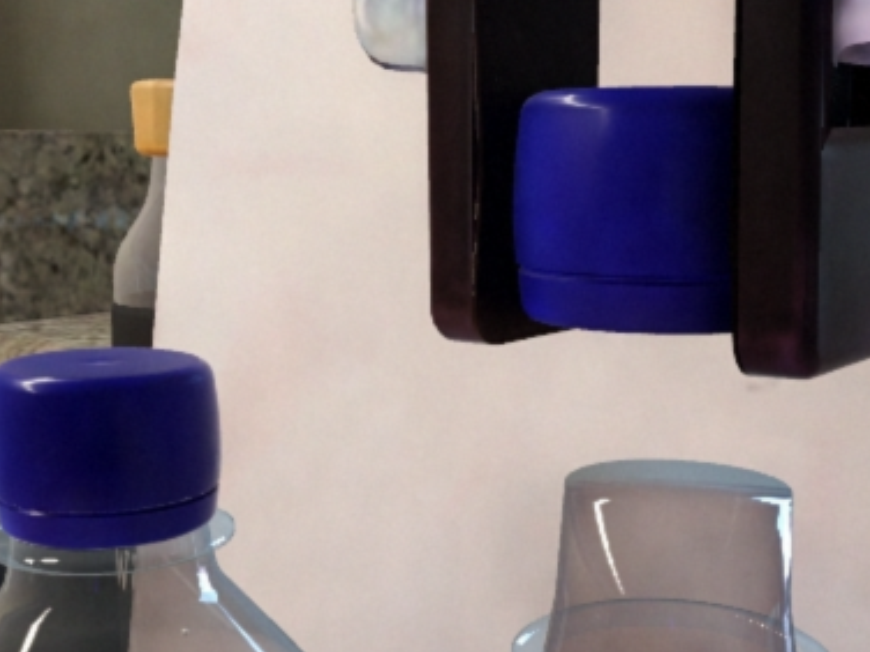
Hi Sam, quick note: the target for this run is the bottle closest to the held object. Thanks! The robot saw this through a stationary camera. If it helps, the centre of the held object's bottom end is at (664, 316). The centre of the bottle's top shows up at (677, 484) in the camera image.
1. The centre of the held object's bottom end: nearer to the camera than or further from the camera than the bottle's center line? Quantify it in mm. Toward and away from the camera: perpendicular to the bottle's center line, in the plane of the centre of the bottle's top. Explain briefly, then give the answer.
Leading end at (664, 316), bottle at (677, 484)
Gap along the axis ≈ 16.7 mm
Pushed straight on, it lands at (657, 477)
Its miss has a component of 6.5 px further from the camera
Scale that way ≈ 2.41 px/mm
Offset = 6.5 / 2.41 = 2.7 mm
So: 2.7 mm further

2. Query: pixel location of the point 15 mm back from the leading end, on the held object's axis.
(669, 163)

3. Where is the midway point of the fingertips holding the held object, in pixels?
(651, 351)

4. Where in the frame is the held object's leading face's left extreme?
(521, 313)

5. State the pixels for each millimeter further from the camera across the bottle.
2.5

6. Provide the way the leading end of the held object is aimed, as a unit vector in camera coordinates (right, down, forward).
[0.00, 0.97, 0.23]

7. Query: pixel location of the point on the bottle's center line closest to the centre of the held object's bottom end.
(684, 320)
